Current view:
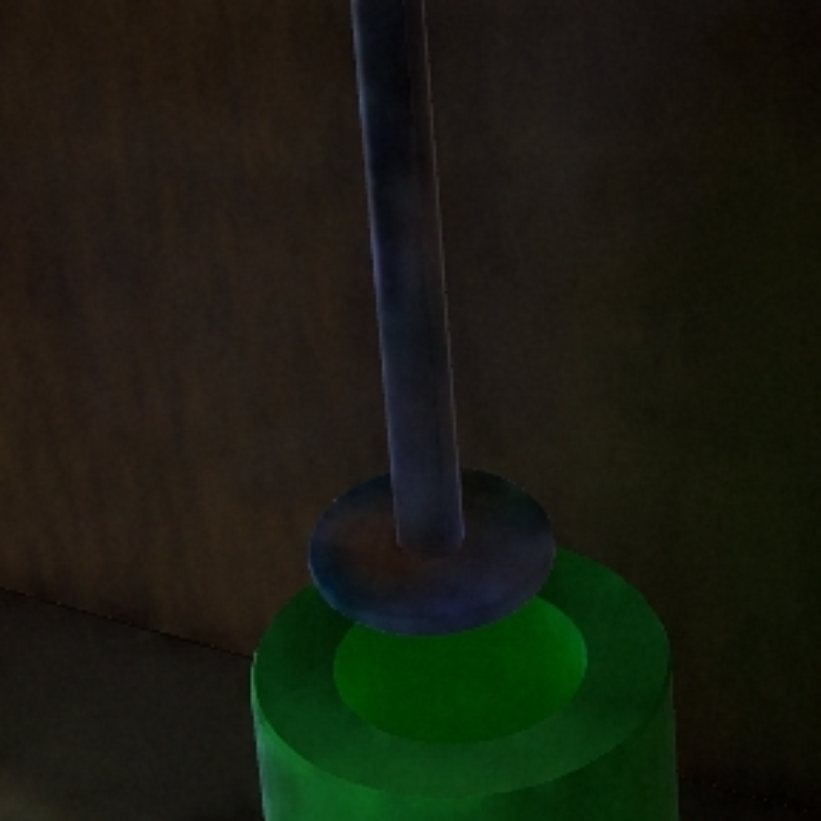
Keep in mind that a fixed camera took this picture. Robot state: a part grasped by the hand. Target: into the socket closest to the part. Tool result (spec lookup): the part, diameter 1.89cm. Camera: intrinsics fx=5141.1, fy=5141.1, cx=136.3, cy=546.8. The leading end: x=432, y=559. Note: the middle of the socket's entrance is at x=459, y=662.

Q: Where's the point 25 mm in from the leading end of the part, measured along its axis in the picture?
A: x=411, y=300

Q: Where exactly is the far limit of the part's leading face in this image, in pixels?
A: x=426, y=482

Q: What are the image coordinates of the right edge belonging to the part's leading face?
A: x=555, y=549

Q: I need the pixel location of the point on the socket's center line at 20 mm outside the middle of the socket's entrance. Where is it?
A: x=444, y=459

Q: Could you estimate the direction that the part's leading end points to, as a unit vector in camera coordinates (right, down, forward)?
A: [0.10, 0.77, 0.63]

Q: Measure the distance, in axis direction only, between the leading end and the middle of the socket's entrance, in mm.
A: 11.6

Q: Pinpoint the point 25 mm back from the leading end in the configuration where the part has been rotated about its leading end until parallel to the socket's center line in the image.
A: x=411, y=294

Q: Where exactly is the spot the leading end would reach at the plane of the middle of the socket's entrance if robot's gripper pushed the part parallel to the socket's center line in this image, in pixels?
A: x=441, y=675

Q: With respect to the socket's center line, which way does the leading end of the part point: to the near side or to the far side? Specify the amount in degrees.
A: 2 degrees to the far side

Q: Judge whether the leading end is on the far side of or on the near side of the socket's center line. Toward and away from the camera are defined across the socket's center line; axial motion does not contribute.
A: near side

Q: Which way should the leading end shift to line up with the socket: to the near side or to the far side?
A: far side

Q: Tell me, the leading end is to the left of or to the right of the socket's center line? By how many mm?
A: 1.5 mm left

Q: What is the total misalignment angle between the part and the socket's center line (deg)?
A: 2
